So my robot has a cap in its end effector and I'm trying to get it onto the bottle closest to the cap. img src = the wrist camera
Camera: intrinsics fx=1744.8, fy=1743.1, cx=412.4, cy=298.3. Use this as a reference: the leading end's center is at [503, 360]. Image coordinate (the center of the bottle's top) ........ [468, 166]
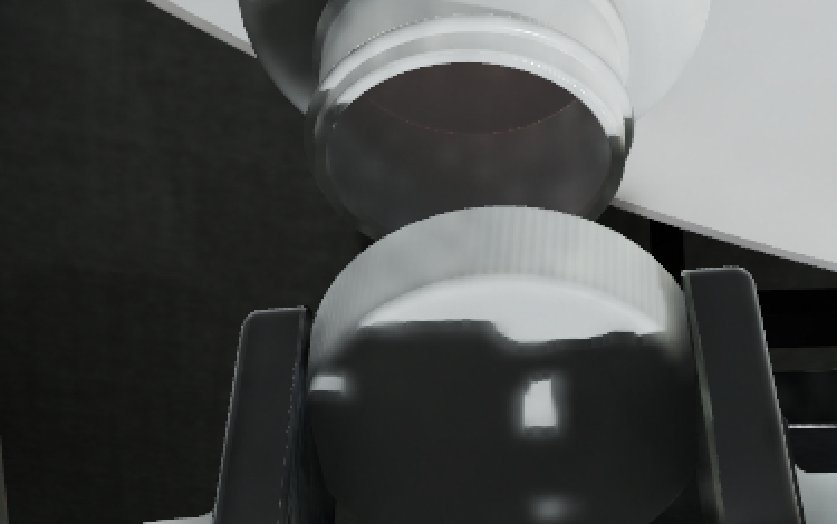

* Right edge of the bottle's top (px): [627, 168]
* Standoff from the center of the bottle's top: 2.4 cm
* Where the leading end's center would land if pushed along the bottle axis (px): [505, 185]
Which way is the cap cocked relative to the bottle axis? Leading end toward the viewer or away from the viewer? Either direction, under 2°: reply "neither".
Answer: Away
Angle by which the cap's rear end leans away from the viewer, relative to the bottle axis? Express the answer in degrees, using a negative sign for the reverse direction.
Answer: -12
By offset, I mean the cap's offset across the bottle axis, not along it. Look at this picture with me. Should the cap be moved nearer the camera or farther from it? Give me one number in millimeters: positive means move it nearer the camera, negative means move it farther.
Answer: +3 mm
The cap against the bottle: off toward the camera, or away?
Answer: away
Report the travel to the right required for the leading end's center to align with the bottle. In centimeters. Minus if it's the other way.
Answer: -0.4
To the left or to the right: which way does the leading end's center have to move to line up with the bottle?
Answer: Left
